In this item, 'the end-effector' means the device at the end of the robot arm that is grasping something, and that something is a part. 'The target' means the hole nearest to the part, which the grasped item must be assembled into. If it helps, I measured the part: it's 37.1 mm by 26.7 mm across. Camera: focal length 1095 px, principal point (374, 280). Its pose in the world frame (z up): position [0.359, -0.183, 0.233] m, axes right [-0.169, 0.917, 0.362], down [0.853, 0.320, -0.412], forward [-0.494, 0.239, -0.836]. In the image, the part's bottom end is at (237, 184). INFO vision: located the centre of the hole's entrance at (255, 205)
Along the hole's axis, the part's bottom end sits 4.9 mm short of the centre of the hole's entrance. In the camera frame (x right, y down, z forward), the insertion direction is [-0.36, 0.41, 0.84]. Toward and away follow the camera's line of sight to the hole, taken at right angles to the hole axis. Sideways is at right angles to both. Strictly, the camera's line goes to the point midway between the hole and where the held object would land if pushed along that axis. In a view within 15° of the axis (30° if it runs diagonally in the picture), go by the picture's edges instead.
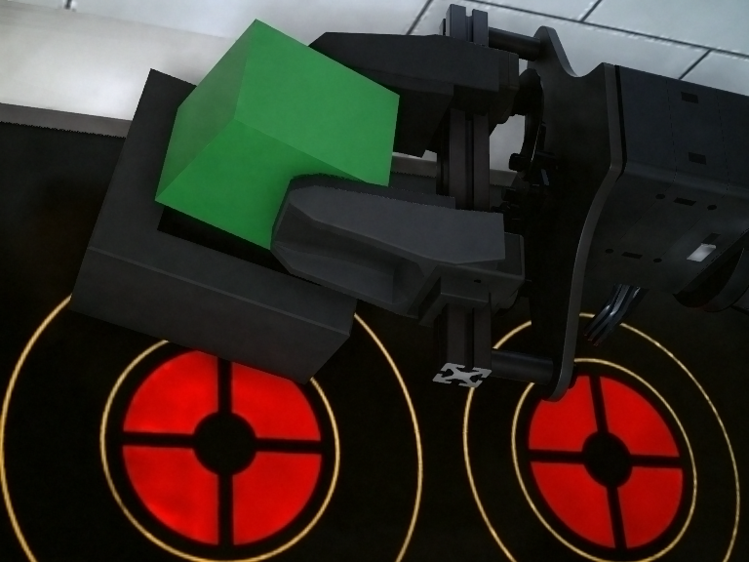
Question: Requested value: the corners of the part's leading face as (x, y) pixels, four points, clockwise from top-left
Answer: (178, 107), (311, 171), (296, 261), (154, 200)
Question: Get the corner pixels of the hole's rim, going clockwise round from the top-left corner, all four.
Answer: (190, 126), (344, 183), (321, 286), (156, 230)
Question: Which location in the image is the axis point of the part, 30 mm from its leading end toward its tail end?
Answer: (301, 125)
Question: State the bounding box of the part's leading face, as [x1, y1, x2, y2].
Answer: [154, 107, 311, 261]
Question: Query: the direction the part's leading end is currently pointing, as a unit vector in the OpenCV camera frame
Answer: [-0.56, 0.37, 0.75]
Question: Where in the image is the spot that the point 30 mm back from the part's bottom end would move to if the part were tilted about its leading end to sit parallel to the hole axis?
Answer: (273, 116)
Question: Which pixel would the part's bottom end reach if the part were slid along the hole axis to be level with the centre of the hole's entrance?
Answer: (232, 194)
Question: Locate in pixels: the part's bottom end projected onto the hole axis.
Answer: (260, 196)
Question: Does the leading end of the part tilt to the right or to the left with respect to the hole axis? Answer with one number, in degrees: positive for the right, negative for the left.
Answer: -11.7
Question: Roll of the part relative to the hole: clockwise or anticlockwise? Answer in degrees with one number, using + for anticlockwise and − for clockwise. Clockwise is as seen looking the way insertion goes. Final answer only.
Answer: +3.0
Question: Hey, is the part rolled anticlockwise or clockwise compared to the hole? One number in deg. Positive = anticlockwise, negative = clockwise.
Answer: +3.0
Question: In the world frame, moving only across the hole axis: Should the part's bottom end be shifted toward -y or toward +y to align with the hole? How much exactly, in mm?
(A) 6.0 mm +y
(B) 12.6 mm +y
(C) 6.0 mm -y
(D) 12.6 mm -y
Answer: A
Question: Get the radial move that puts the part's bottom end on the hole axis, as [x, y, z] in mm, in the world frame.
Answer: [0.7, 6.0, 0.0]
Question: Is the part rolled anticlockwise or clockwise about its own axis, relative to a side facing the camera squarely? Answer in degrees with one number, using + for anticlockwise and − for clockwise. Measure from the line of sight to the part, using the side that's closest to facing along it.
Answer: +28.2
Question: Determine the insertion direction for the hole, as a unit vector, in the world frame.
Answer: [0.00, 0.00, -1.00]
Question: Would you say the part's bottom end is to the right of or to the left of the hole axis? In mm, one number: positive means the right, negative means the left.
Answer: -6.1
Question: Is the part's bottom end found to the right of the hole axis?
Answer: No
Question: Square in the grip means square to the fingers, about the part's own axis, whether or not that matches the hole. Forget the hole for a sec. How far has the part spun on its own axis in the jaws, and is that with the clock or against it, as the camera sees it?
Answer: 3.6 degrees with the clock
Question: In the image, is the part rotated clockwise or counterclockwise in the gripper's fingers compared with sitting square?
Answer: clockwise
